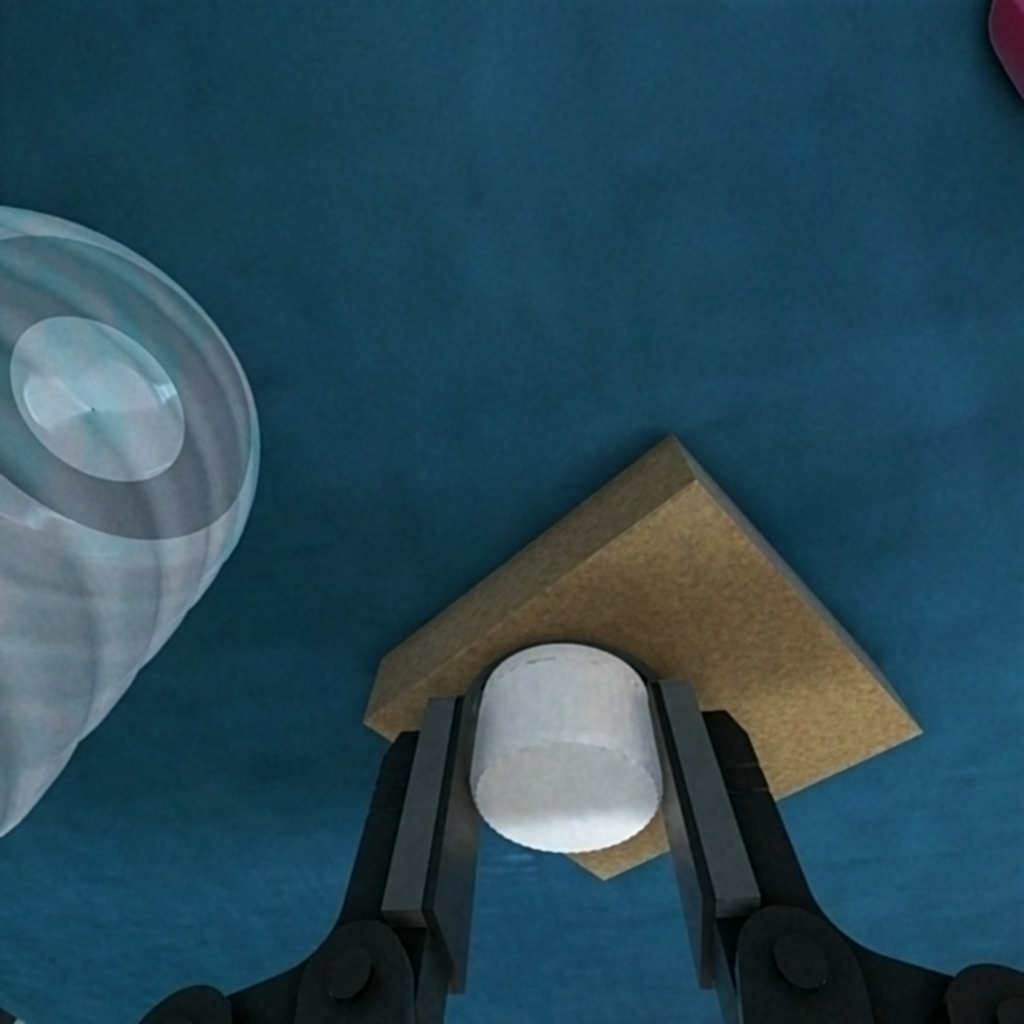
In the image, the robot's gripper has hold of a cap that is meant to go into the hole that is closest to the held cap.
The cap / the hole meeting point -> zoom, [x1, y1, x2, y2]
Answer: [420, 520, 750, 850]
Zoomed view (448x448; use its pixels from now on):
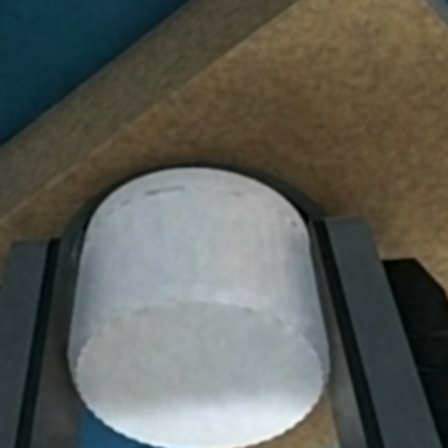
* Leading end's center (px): (194, 250)
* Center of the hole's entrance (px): (198, 270)
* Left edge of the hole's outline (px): (71, 274)
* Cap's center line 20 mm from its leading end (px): (199, 380)
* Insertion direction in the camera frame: [0.03, -0.50, 0.86]
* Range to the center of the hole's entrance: 12.6 cm
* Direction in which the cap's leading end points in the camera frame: [0.04, -0.51, 0.86]
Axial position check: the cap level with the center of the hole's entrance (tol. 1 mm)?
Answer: Yes
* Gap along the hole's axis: 1 mm
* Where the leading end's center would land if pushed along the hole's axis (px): (194, 246)
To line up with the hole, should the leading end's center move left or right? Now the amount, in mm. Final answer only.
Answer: 0 mm
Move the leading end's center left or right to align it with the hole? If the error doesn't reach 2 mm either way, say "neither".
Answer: neither
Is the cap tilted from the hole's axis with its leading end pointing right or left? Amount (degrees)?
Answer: Right, 1°
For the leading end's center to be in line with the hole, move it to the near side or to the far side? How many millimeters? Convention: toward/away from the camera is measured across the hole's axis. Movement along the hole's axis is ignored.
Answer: Far side, 5 mm
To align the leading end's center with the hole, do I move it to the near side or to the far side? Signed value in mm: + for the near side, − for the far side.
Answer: -5
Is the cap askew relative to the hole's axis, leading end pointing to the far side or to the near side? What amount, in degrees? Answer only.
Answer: 0°
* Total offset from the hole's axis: 5 mm
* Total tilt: 1°
